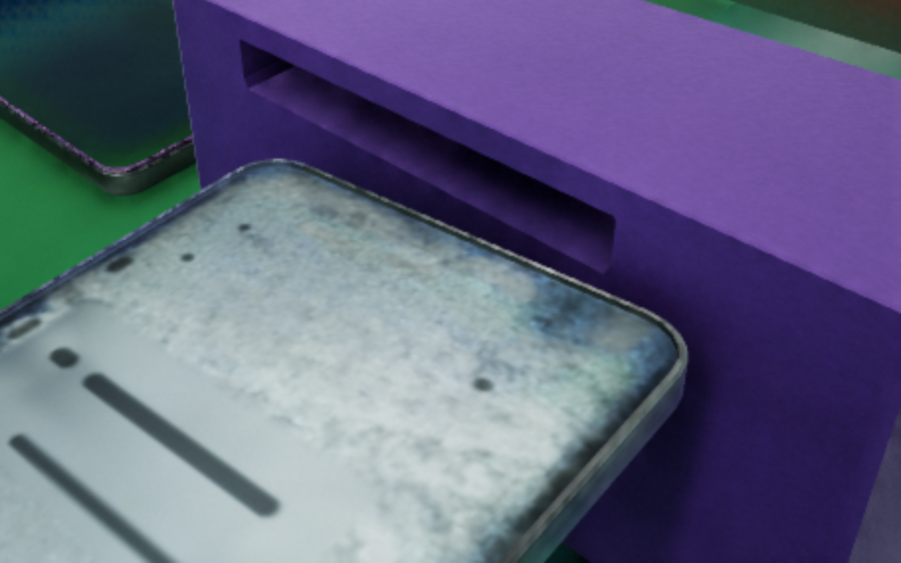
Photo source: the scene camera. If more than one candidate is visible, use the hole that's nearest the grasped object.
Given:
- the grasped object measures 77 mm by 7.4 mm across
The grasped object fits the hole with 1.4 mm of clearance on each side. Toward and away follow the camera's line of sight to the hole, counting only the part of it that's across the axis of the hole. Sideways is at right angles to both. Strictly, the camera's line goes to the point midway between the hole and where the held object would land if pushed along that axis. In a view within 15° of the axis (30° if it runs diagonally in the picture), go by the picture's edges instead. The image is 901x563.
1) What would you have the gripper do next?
Swing the grasped object's back end 3° toward the top of the picture and 5° further from the camera, pivoting on its leading end. Move the grasped object 0.0186 m toward the top of the picture and 0.0077 m further from the camera. Then guide it straight in.
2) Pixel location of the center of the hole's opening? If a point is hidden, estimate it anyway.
(398, 141)
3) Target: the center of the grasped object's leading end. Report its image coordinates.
(457, 247)
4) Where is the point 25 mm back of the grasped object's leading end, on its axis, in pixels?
(347, 334)
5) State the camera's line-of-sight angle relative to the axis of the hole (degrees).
53
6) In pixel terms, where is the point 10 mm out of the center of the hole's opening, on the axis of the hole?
(352, 166)
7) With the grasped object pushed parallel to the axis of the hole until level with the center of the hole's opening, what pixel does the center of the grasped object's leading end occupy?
(488, 227)
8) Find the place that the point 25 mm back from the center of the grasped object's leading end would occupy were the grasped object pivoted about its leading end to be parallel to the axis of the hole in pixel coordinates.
(334, 329)
